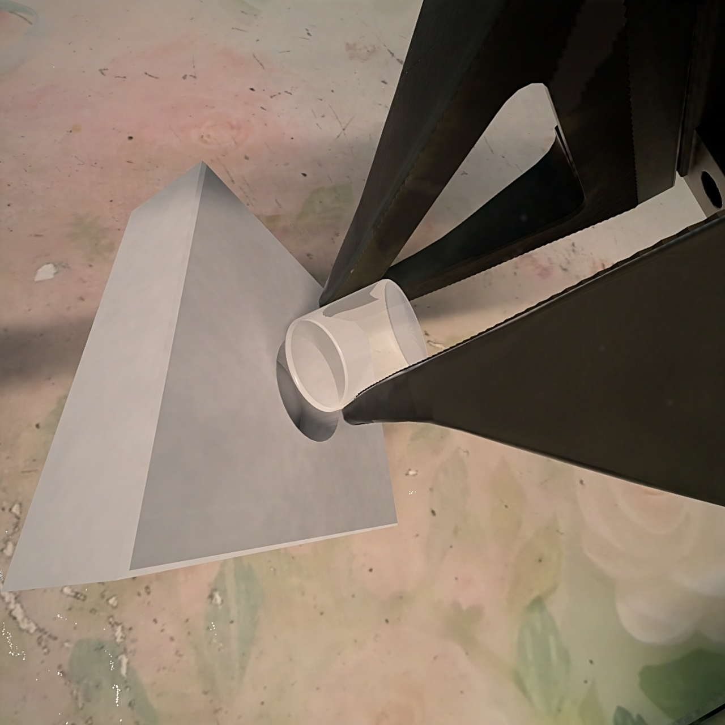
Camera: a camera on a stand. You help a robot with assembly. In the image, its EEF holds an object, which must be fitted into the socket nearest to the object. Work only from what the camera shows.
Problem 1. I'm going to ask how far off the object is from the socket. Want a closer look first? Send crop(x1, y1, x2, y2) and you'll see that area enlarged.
crop(230, 280, 450, 500)
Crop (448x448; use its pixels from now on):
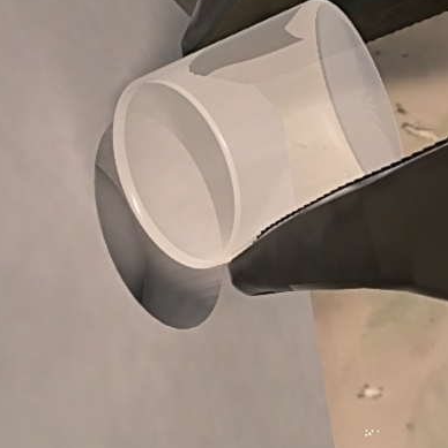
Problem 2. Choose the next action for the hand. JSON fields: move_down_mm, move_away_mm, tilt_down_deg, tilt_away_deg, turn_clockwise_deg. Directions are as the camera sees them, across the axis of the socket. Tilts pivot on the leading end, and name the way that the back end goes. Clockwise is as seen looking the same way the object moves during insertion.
{"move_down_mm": 5.1, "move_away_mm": -0.9, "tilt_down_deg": 1, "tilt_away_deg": 5, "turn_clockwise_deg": 0}
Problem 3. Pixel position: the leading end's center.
x=182, y=170
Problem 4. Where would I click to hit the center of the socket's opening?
x=167, y=217
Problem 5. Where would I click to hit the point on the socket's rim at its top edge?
x=131, y=113
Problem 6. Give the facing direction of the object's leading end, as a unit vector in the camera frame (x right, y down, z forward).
[-0.86, 0.30, 0.42]
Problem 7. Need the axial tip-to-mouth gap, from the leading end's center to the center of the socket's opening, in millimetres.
3.7 mm
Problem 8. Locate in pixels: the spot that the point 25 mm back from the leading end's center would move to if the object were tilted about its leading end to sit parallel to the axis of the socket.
x=367, y=105
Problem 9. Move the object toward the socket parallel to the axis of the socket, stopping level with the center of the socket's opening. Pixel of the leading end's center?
x=157, y=179
